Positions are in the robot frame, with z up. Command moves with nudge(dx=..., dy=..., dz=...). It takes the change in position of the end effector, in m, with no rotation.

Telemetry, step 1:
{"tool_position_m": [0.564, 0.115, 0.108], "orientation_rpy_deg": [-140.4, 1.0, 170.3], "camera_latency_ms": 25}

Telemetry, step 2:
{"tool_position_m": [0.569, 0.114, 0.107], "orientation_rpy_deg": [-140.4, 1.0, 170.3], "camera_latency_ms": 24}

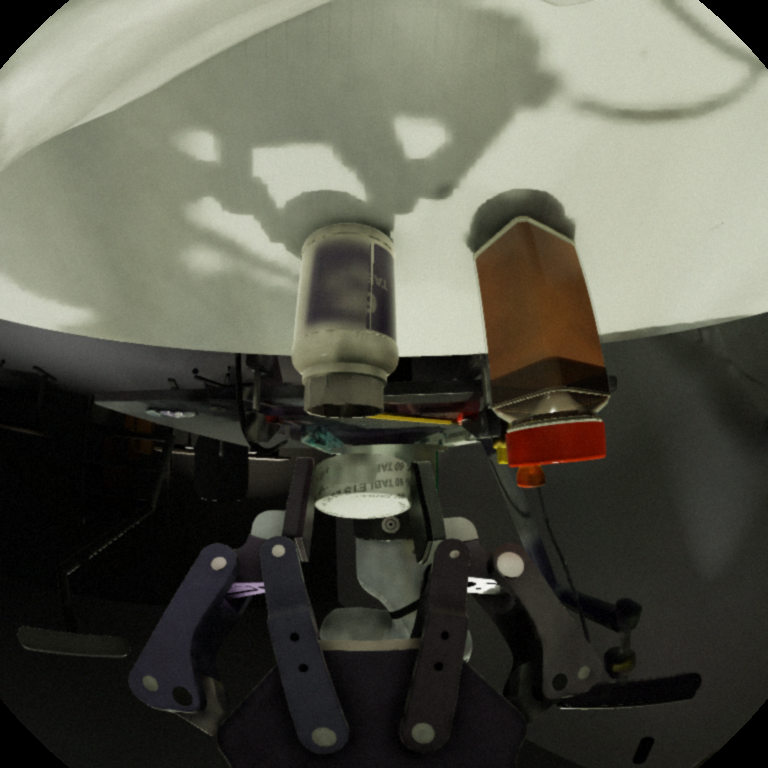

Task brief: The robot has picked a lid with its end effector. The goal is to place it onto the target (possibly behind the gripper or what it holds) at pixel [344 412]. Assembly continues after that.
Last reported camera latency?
24 ms
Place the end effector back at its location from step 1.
nudge(dx=-0.005, dy=0.001, dz=0.001)
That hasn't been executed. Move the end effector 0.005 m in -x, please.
nudge(dx=-0.005, dy=0.000, dz=0.000)
